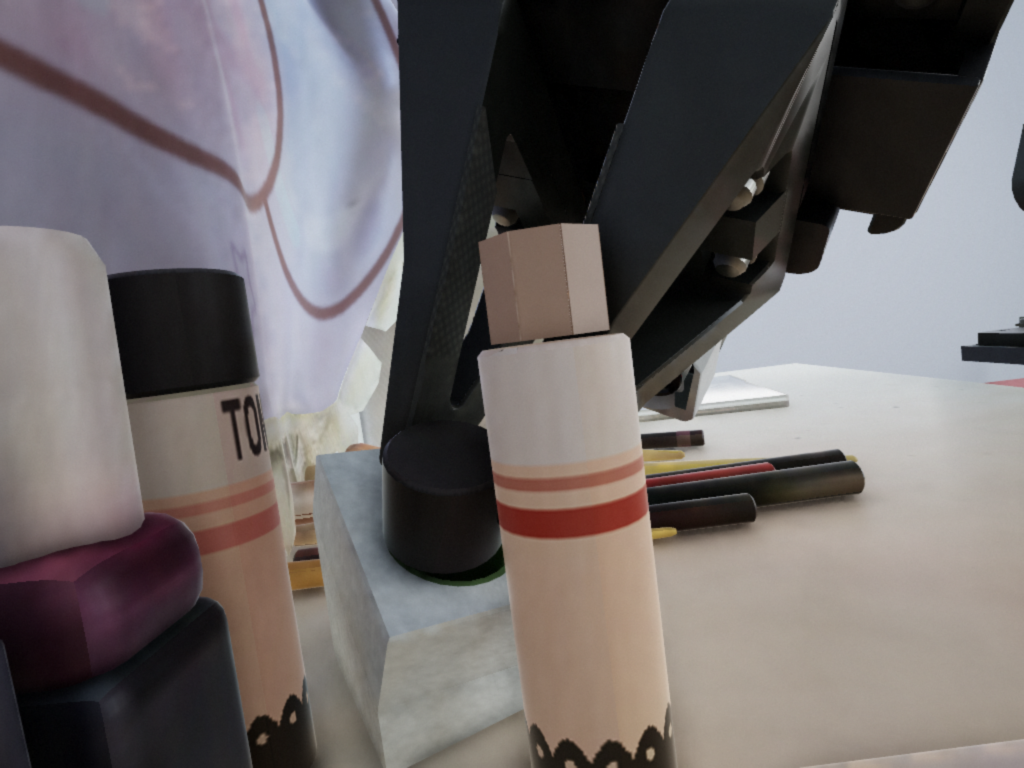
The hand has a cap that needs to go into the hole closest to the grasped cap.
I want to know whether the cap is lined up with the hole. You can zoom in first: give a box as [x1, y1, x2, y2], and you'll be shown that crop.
[350, 380, 640, 670]
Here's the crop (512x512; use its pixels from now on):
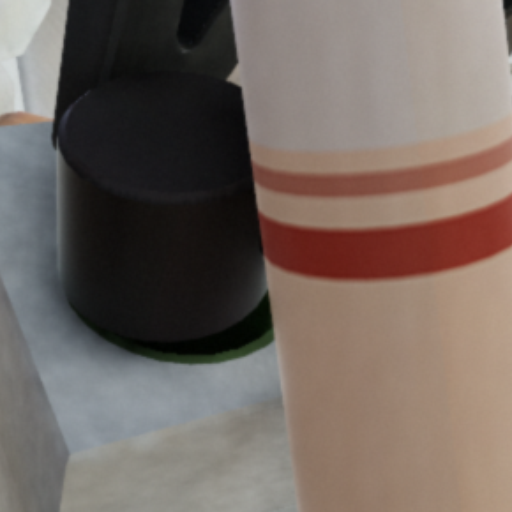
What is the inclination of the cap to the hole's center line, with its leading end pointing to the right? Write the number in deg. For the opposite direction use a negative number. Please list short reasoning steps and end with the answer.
Leading end at [165, 268]
10 mm back along its center line: [170, 182]
If it were straight, that would be at [181, 180]
The difference has a component of 10.5 px to the left
At about 11.21 px/mm, that's 10.5 / 11.21 = 0.9 mm
Its tail end leans asin(0.9 / 10) = 5° that way, so its leading end points to the right
Answer: 5
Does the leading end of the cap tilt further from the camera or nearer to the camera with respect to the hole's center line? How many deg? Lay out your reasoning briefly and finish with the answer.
Leading end at [165, 268]
10 mm back along its center line: [170, 182]
If it were straight, that would be at [181, 180]
The difference has a component of 3.2 px nearer to the camera
At about 6.49 px/mm, that's 3.2 / 6.49 = 0.5 mm
Its tail end leans asin(0.5 / 10) = 3° that way, so its leading end points further from the camera
Answer: 3 degrees further
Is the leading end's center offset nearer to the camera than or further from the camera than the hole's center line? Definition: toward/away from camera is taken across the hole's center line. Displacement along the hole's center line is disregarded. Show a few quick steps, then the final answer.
Leading end at [165, 268], hole at [181, 275]
Gap along the axis ≈ 1.8 mm
Pushed straight in, it lands at [163, 283]
Its miss has a component of 11.0 px nearer to the camera
Scale that way ≈ 7.01 px/mm
Offset = 11.0 / 7.01 = 1.6 mm
Answer: nearer
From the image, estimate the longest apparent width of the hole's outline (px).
216
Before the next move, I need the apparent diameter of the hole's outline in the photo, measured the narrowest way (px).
143
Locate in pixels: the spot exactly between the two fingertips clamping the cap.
[194, 217]
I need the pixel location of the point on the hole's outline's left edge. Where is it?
[74, 257]
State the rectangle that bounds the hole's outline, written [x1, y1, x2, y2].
[73, 209, 286, 354]
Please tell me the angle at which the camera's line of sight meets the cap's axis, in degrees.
48
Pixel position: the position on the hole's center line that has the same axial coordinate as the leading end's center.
[184, 260]
